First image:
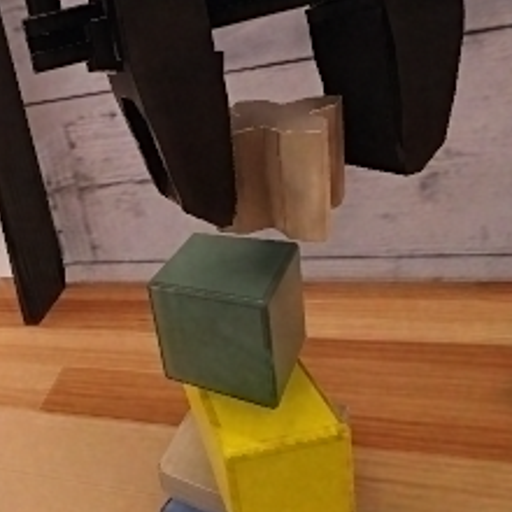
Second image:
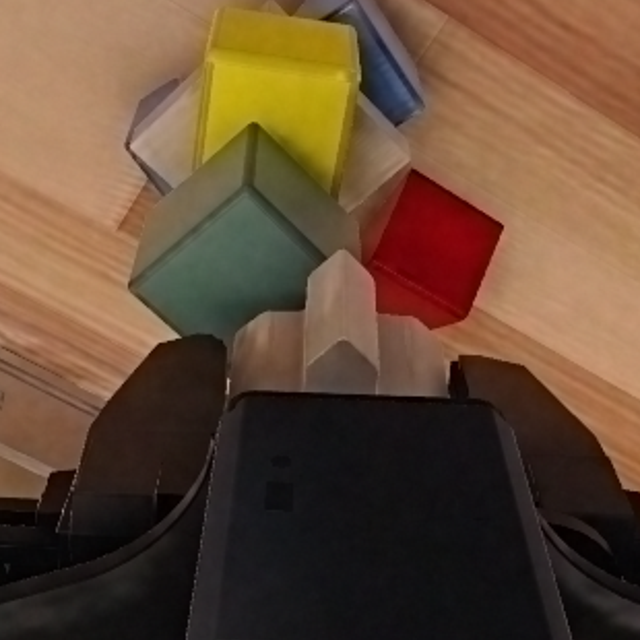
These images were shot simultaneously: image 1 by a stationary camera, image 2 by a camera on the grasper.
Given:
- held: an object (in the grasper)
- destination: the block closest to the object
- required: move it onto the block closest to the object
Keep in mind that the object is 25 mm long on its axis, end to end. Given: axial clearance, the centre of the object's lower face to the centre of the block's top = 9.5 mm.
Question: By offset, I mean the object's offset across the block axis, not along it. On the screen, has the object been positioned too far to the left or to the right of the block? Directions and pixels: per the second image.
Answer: It has been positioned too far to the right.

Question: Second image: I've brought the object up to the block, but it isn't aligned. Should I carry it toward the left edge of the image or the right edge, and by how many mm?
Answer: The left edge, 15.5 mm

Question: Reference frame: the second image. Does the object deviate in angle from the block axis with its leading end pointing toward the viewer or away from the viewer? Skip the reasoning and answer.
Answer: toward

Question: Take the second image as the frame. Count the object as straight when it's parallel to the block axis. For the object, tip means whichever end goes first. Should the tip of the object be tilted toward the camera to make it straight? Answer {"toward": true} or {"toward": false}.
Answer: {"toward": false}

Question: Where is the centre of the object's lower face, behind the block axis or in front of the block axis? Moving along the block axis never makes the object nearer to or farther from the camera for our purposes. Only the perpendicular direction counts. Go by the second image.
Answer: behind

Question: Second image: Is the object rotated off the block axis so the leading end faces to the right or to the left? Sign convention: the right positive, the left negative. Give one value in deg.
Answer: 1

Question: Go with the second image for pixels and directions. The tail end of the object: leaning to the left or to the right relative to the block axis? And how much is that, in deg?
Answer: 1 deg left
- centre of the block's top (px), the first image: (223, 261)
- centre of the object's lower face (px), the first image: (281, 212)
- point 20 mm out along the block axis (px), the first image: (212, 186)
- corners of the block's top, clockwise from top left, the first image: (191, 230), (299, 239), (265, 303), (143, 283)
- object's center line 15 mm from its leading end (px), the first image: (276, 155)
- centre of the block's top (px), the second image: (245, 296)
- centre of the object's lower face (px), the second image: (337, 338)
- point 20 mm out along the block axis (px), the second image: (238, 360)
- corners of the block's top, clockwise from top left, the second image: (122, 290), (246, 183), (368, 301), (244, 397)
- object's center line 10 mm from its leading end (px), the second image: (337, 374)
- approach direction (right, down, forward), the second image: [0.02, -0.47, 0.88]
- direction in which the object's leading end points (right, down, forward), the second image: [0.03, -0.51, 0.86]
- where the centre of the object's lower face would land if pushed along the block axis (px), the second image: (336, 309)
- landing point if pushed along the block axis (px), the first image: (284, 247)

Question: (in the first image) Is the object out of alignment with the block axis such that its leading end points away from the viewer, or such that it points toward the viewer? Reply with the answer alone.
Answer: away

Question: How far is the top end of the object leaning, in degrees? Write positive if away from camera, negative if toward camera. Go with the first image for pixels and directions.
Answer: -2°
